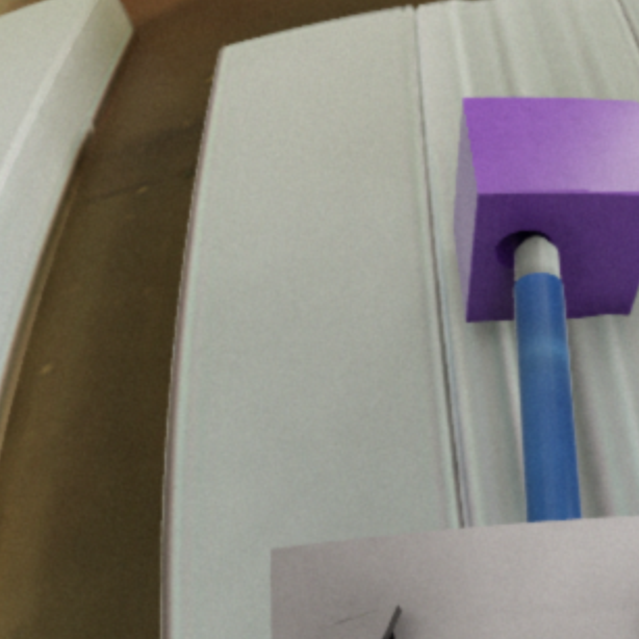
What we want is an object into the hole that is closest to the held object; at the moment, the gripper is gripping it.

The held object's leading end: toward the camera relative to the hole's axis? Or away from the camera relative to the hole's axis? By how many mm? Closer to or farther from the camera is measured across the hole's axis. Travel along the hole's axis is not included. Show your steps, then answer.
Leading end at (535, 243), hole at (524, 250)
Gap along the axis ≈ 2.5 mm
Pushed straight in, it lands at (533, 235)
Its miss has a component of 13.0 px toward the camera
Scale that way ≈ 3.11 px/mm
Offset = 13.0 / 3.11 = 4.2 mm
=> toward, 4.2 mm

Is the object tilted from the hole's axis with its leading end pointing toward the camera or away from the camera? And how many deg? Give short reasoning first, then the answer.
If it were straight, the object would be seen about 46° from end-on
It's seen about 50° from end-on
Its rear end leans 50 - 46 = 4° away from the camera, so its leading end points toward the camera
=> toward, 4°

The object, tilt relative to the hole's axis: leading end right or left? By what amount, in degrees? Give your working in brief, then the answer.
Leading end at (535, 243)
50 mm back along its center line: (549, 449)
If it were straight, that would be at (573, 438)
The difference has a component of 25.4 px left
At about 5.51 px/mm, that's 25.4 / 5.51 = 4.6 mm
Its rear end leans asin(4.6 / 50) = 5° that way, so its leading end points right
=> right, 5°
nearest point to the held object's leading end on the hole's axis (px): (526, 258)
